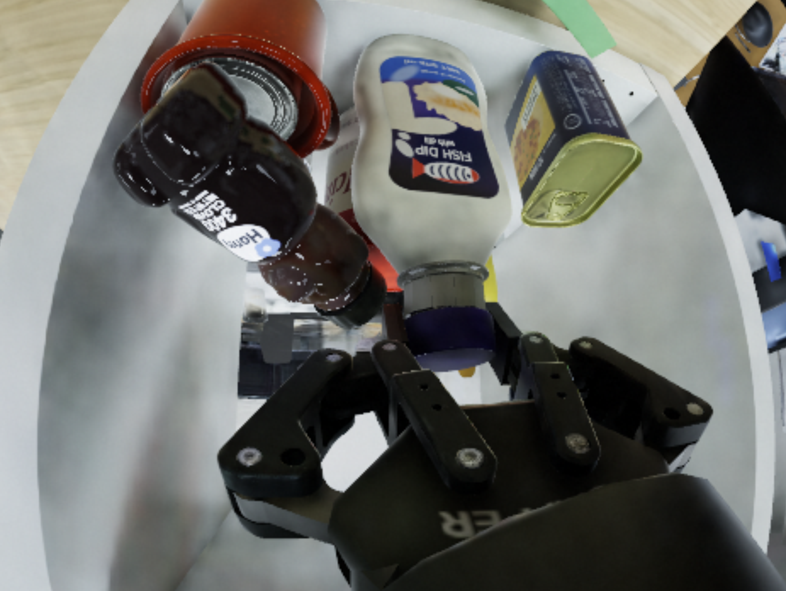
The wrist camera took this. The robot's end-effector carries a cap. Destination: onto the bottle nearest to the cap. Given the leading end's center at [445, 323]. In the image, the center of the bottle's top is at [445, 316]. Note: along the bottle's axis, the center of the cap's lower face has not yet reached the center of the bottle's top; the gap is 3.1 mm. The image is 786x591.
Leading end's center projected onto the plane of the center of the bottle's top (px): [444, 316]
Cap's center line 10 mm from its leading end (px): [447, 346]
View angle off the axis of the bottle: 77°

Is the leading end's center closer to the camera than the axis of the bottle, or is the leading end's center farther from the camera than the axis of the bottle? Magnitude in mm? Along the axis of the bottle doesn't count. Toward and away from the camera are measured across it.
Hard to tell from this view: probably between 8.0 mm closer and 6.0 mm farther. I'd look again from closer, or from another side.

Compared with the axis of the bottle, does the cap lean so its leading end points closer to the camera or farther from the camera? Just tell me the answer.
Farther

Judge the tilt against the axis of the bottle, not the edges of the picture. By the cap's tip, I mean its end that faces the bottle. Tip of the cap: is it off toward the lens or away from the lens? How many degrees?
Away from the lens, 7°
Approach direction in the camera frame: [-0.01, -0.94, 0.34]
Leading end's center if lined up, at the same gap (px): [445, 323]
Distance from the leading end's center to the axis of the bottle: 0.5 mm
